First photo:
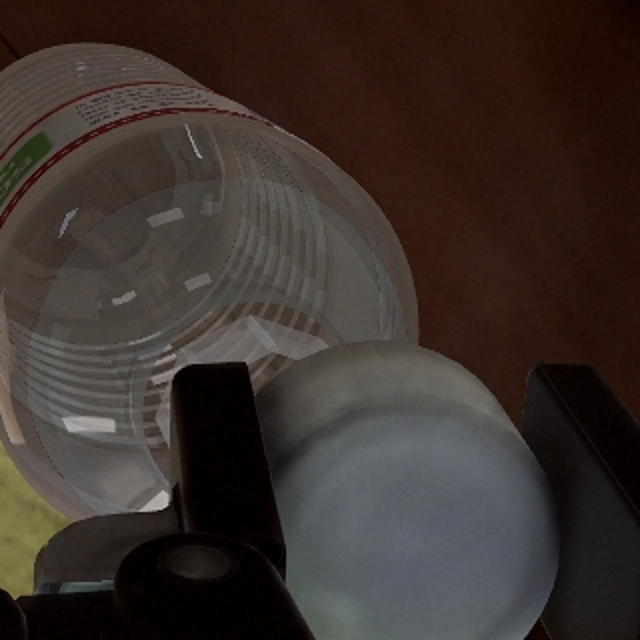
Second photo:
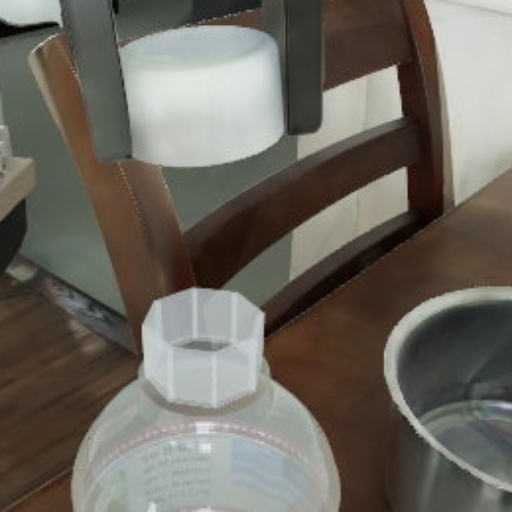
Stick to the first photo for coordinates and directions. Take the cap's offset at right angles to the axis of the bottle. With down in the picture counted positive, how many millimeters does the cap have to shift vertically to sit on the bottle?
7.0 mm

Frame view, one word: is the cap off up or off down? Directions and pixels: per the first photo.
up

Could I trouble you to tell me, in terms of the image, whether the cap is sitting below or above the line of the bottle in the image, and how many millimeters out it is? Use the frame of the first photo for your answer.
Above, 7.0 mm

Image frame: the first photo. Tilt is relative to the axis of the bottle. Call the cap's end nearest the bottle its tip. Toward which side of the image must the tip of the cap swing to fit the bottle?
Left

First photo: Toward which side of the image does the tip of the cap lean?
Right

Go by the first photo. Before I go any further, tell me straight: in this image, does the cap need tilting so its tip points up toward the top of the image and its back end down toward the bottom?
No

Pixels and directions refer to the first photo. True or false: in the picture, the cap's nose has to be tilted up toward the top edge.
False

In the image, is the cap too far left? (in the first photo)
No

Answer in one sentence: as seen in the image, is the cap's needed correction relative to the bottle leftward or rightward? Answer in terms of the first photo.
Its needed correction is leftward.

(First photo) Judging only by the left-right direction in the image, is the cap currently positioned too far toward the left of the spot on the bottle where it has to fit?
No
